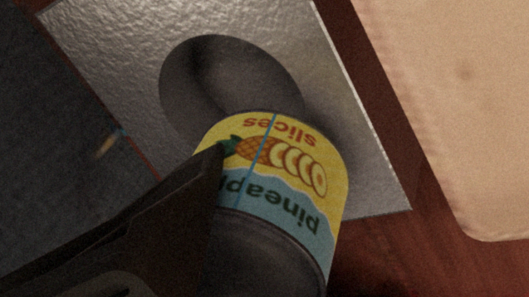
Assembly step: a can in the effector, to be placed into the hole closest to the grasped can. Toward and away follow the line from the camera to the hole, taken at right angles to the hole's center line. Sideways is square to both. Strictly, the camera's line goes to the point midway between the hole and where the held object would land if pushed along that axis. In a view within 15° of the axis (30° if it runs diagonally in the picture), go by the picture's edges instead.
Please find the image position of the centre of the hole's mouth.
(230, 109)
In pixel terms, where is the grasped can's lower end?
(271, 175)
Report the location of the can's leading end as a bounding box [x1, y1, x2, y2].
[197, 108, 349, 230]
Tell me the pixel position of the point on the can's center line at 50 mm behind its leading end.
(236, 267)
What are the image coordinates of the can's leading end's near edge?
(307, 121)
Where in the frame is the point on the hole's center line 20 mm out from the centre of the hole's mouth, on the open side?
(211, 136)
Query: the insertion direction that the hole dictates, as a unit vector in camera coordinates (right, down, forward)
[0.30, -0.65, 0.70]
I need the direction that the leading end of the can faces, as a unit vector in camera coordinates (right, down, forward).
[0.23, -0.65, 0.73]
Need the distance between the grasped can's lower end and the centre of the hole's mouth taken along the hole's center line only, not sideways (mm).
13.6 mm
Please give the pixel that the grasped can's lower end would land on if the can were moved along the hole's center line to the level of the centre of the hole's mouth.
(281, 155)
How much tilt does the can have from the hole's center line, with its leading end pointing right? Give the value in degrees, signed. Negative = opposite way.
-3
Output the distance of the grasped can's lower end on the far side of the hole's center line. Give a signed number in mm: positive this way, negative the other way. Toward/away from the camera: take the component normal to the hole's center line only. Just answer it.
+7.6
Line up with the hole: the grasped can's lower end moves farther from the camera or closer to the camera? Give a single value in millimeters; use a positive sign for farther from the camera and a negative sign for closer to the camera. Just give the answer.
-7.6
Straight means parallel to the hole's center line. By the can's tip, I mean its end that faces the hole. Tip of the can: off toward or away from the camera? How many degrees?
Away, 3°
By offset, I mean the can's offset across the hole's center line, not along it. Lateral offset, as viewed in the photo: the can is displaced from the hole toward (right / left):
Right
